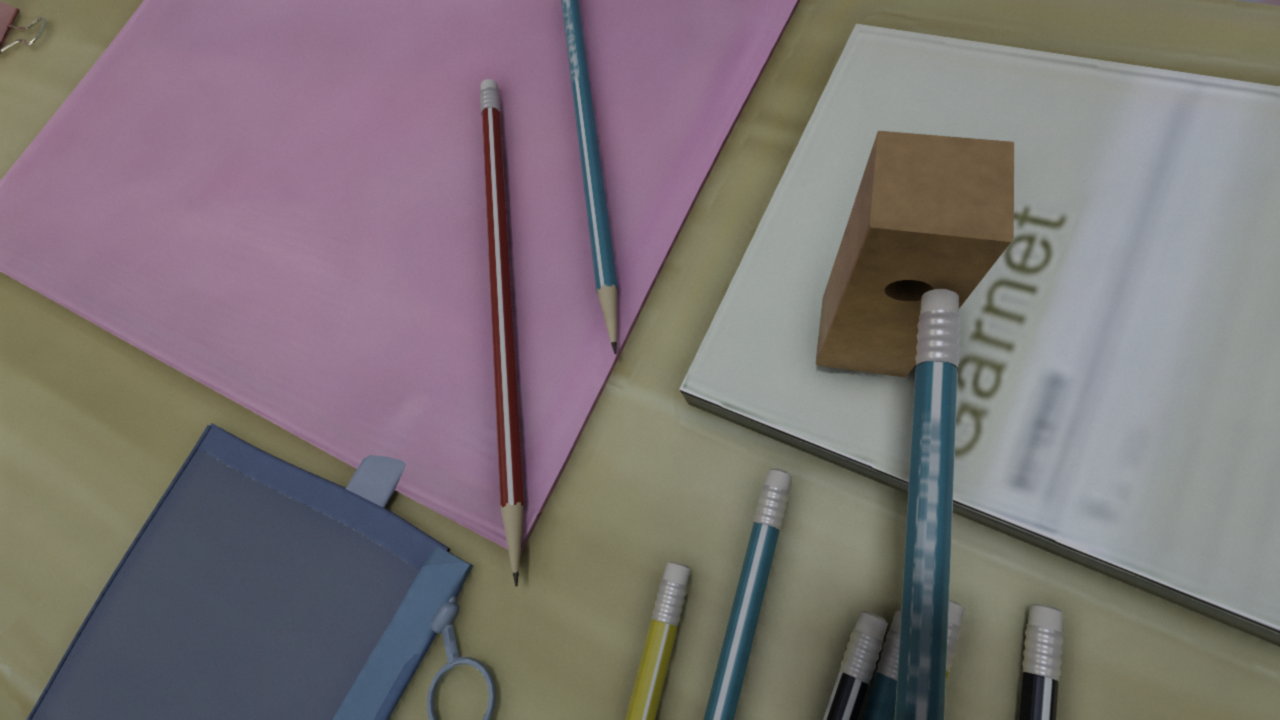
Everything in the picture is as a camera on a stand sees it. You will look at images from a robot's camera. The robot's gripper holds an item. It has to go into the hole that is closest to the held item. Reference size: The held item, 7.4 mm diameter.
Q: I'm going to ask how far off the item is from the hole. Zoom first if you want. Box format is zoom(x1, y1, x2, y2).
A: zoom(820, 190, 1030, 400)
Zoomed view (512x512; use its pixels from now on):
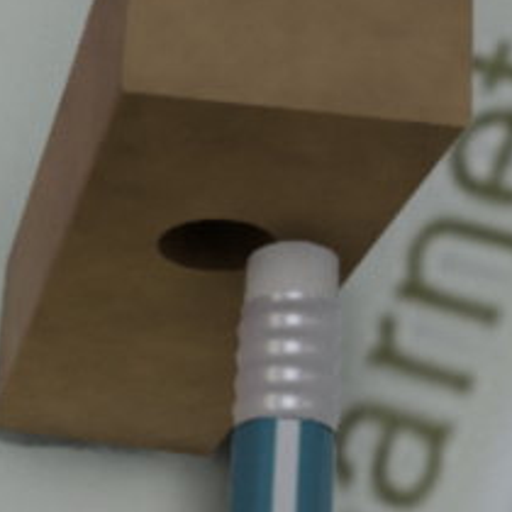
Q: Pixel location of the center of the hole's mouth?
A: [216, 246]
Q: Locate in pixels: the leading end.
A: [293, 254]
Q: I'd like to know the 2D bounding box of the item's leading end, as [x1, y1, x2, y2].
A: [247, 235, 339, 273]
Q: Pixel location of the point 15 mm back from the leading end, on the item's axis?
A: [284, 431]
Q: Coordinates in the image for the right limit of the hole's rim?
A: [278, 246]
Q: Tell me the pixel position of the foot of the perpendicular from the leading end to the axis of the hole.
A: [216, 251]
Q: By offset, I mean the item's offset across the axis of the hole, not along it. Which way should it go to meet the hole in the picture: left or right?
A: Left
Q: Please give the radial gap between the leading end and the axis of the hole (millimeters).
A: 6 mm
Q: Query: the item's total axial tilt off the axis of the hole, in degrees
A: 0.2°
